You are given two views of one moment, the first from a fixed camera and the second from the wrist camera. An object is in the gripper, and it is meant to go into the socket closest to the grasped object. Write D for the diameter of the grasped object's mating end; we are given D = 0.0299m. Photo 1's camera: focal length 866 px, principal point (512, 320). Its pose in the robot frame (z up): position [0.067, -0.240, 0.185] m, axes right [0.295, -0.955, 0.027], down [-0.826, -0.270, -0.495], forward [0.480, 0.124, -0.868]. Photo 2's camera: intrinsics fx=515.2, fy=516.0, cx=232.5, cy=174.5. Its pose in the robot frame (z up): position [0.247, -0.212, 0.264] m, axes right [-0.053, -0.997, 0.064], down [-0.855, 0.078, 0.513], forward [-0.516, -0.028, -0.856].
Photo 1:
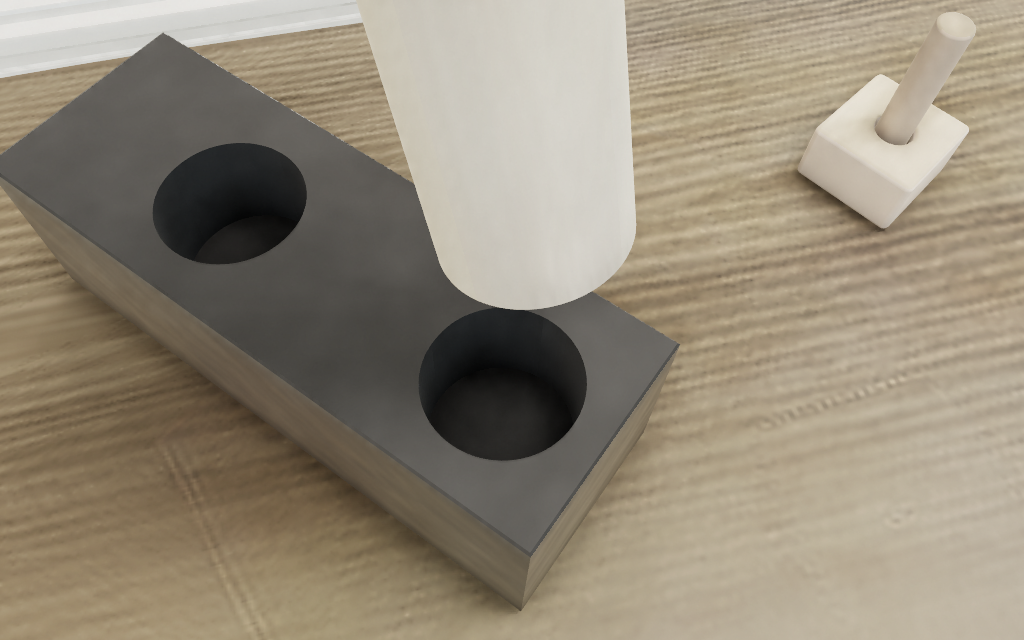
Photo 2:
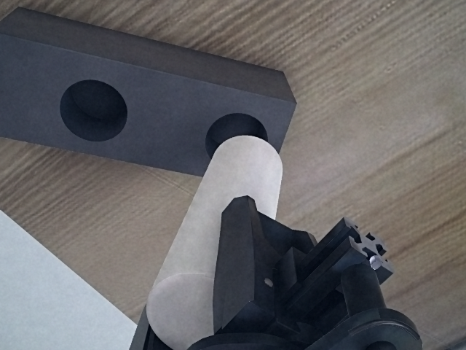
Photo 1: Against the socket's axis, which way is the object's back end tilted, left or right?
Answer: Left
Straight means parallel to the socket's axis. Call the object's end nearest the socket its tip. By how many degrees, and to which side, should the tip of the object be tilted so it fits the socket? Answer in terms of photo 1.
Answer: 11.1° to the left
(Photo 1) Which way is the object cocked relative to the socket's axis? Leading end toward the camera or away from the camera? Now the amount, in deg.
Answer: 7.3 degrees toward
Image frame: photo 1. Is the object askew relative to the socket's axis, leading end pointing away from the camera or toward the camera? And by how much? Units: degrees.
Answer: 7.3 degrees toward
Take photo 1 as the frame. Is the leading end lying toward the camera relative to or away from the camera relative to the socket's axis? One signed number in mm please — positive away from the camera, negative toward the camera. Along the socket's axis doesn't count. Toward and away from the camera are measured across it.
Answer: +6
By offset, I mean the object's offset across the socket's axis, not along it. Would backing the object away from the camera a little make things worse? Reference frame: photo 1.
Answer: Yes
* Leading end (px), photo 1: (535, 231)
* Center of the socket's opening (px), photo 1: (502, 380)
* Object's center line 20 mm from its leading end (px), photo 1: (513, 124)
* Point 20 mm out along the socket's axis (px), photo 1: (505, 326)
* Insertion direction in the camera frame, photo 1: [-0.03, 0.50, 0.87]
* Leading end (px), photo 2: (246, 168)
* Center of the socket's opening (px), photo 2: (236, 142)
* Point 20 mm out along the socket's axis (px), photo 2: (239, 162)
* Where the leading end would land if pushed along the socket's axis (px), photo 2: (240, 128)
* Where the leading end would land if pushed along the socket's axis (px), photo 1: (524, 350)
